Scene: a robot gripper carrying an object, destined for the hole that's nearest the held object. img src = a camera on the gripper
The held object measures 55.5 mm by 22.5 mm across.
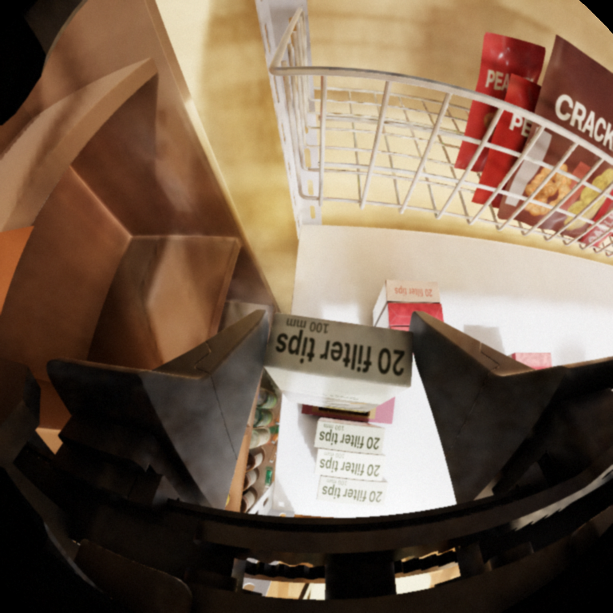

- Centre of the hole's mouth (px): (345, 402)
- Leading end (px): (329, 392)
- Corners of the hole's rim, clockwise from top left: (320, 388), (372, 394), (369, 416), (317, 409)
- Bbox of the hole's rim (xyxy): [317, 388, 372, 416]
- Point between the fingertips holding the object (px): (338, 322)
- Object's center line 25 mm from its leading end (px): (331, 386)
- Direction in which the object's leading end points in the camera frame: [0.03, 0.45, 0.89]
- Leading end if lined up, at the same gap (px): (354, 398)
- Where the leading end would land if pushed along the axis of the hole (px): (329, 398)
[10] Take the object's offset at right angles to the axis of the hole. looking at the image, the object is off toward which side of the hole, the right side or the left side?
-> the left side
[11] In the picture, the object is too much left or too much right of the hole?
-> Too much left
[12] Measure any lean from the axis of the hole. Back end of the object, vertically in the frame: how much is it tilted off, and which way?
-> 5.5°, up
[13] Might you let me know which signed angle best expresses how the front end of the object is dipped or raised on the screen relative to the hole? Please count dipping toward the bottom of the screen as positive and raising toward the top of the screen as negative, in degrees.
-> +5.5°
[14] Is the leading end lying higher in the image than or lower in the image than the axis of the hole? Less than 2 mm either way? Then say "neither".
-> Higher
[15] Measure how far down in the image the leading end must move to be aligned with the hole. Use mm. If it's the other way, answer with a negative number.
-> +4.5
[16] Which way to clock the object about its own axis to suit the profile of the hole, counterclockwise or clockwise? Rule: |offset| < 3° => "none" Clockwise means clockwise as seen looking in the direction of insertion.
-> none
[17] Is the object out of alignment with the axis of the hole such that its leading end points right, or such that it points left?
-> Left
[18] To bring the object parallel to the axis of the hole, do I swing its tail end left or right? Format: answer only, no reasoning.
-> Left
